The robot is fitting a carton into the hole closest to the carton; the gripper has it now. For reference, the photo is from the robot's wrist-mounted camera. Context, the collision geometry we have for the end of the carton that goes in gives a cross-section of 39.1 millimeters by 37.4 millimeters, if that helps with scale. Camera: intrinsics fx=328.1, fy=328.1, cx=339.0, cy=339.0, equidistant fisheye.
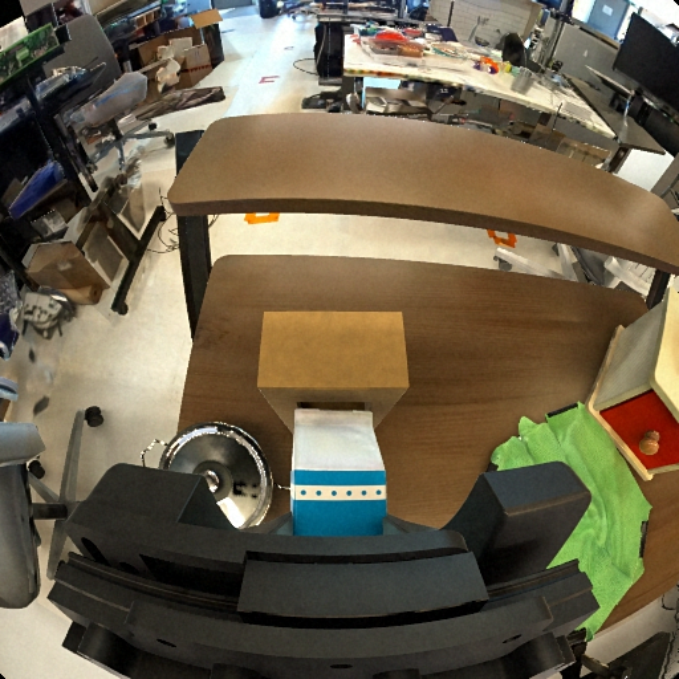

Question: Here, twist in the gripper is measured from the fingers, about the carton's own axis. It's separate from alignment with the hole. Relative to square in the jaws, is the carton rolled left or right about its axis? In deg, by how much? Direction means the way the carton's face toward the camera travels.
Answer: Right, 8 degrees
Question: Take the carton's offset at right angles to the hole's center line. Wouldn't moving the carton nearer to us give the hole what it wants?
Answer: No
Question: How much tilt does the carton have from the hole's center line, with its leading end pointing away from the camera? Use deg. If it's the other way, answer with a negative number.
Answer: 0
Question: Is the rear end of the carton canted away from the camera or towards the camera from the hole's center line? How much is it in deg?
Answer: 0 degrees
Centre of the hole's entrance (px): (333, 410)
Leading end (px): (333, 409)
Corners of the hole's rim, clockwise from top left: (294, 401), (373, 401), (365, 416), (300, 416)
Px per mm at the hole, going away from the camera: 0.4
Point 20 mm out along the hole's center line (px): (333, 445)
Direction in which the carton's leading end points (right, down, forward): [-0.01, -0.91, 0.41]
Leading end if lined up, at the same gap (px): (333, 419)
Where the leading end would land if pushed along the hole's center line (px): (333, 399)
